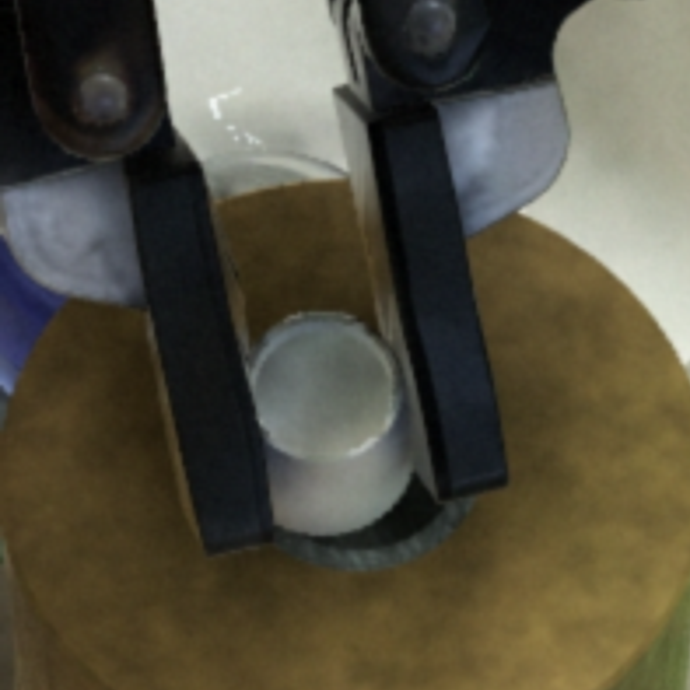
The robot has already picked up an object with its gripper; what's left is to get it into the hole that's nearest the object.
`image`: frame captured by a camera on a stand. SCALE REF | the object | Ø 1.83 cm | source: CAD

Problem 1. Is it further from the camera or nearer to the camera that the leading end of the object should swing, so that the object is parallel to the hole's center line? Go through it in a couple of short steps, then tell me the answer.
If it were straight, the object would be seen about 32° from end-on
It's seen about 19° from end-on
Its back end leans 32 - 19 = 13° nearer to the camera, so its leading end points further from the camera
=> Nearer

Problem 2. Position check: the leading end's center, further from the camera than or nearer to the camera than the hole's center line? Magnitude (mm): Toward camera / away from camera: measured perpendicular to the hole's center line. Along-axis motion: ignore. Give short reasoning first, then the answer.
Leading end at [322, 448], hole at [356, 464]
Gap along the axis ≈ 3.2 mm
Pushed straight in, it lands at [322, 465]
Its miss has a component of 1.8 px nearer to the camera
Scale that way ≈ 8.7 px/mm
Offset = 1.8 / 8.7 = 0.2 mm
=> 0.2 mm nearer

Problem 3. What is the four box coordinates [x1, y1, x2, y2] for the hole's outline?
[255, 380, 457, 549]

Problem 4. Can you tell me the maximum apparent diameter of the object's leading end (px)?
190

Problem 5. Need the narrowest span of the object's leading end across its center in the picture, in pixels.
176

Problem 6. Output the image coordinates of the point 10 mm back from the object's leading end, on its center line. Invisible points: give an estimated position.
[322, 413]

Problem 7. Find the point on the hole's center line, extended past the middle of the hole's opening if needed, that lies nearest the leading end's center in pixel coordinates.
[356, 446]
